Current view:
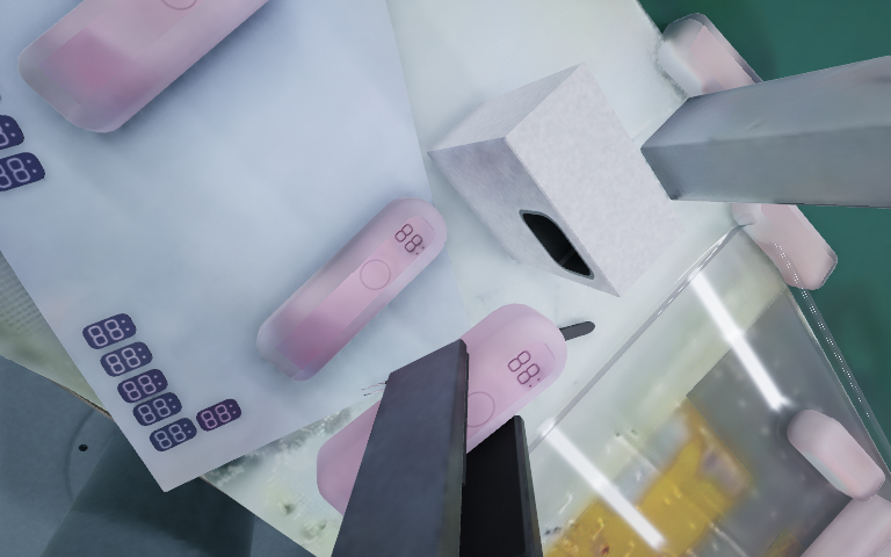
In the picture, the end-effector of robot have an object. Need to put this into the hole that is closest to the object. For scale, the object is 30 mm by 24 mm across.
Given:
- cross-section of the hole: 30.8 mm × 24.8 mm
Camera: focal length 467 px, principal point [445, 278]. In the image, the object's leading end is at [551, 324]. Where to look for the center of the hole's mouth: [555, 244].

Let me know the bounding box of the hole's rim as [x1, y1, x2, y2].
[522, 213, 590, 275]
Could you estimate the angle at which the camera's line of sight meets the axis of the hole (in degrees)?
72
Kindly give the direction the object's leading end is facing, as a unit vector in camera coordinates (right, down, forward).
[0.79, -0.61, 0.07]
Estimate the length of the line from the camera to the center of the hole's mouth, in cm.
18.2 cm
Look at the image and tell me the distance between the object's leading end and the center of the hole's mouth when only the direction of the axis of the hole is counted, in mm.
23.7
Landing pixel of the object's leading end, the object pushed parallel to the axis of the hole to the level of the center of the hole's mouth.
[595, 278]
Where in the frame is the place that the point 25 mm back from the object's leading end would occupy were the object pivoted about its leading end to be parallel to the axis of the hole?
[502, 373]
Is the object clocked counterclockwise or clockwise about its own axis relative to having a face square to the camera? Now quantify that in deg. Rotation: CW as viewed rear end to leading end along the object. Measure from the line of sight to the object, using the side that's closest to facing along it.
34° clockwise
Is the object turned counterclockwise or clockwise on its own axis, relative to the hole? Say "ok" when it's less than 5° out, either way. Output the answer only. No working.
ok
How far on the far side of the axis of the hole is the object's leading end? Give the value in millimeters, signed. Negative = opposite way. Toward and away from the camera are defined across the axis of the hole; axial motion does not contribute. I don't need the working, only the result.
-2.2
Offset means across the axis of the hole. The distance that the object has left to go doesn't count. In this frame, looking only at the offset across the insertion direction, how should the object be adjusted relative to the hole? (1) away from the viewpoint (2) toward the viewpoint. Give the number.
1
